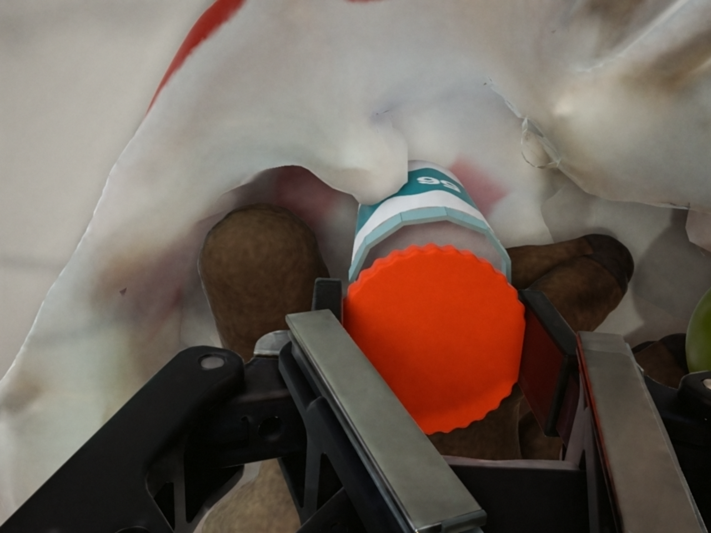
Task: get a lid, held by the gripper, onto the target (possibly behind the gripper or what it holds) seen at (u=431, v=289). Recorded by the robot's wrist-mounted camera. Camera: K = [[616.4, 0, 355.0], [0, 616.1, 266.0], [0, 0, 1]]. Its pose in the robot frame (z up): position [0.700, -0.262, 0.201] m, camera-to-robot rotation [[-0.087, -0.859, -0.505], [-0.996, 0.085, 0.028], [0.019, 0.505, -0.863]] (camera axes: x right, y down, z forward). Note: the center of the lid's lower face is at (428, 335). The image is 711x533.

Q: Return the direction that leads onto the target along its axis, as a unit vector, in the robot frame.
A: [0.00, 0.00, -1.00]
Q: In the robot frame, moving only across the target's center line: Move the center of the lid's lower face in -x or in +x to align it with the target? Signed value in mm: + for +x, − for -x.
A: 8.6
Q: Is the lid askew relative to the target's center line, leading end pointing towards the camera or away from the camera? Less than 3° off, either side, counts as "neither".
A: away
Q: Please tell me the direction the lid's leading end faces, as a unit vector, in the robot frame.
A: [-0.29, 0.05, -0.96]
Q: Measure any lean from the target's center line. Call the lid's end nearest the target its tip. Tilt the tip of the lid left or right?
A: Right
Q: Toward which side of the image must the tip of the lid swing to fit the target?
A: Right
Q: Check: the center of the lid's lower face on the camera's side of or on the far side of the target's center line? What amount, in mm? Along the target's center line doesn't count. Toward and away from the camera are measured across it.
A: 8.2 mm to the far side
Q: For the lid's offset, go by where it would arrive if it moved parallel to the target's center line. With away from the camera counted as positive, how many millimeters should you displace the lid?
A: -8.2 mm
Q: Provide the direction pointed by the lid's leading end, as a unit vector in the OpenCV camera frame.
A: [-0.04, -0.23, 0.97]
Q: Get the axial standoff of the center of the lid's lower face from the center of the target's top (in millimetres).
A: 9.6
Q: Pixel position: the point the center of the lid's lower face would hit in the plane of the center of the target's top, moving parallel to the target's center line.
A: (423, 315)
